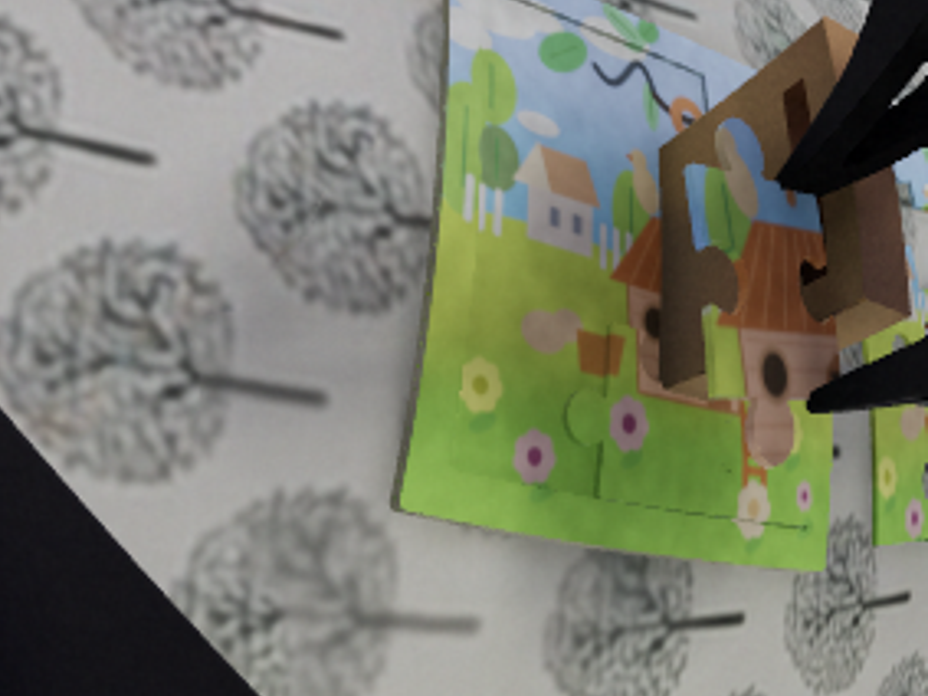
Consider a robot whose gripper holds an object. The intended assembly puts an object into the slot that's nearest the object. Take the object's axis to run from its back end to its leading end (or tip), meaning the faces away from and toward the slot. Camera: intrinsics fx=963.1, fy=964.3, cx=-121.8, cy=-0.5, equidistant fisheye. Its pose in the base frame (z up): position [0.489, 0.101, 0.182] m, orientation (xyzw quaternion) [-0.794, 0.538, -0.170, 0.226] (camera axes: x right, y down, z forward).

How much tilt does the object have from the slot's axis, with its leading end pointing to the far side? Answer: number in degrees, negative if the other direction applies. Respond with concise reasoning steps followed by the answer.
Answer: If it were straight, the object would be seen about 41° from end-on
It's seen about 35° from end-on
Its back end leans 41 - 35 = 6° to the near side, so its leading end points to the far side
Answer: 6

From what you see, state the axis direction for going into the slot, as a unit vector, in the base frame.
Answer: [0.00, -1.00, 0.00]

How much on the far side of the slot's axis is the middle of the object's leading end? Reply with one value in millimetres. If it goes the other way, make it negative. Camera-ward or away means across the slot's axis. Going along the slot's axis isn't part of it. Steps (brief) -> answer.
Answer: Leading end at (828, 293), slot at (805, 177)
Gap along the axis ≈ 6.3 mm
Pushed straight in, it lands at (844, 299)
Its miss has a component of 78.4 px to the near side
Scale that way ≈ 3.09 px/mm
Offset = 78.4 / 3.09 = 25.4 mm
Answer: -25.4

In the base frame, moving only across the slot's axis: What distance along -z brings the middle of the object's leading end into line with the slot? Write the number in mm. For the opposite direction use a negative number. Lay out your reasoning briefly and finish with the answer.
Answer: Move toward the bottom of the picture ≈ -19.5 mm, along [-0.79, 0.00, -0.61]
Move to the far side ≈ 25.4 mm, along [0.61, 0.00, -0.79]
z: -19.5 × -0.61 + 25.4 × -0.79 = -8.2 mm
Answer: 8.2

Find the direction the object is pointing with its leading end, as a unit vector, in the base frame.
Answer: [0.14, -0.99, -0.04]

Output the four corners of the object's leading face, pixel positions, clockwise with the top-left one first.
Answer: (808, 196), (815, 191), (843, 397), (834, 400)

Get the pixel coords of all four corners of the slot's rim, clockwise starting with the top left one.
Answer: (782, 93), (803, 76), (827, 273), (802, 287)

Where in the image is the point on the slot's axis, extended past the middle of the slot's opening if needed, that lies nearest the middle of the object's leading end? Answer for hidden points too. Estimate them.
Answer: (789, 170)

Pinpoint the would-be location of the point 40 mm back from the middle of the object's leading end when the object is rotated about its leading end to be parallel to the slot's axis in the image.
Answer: (702, 246)
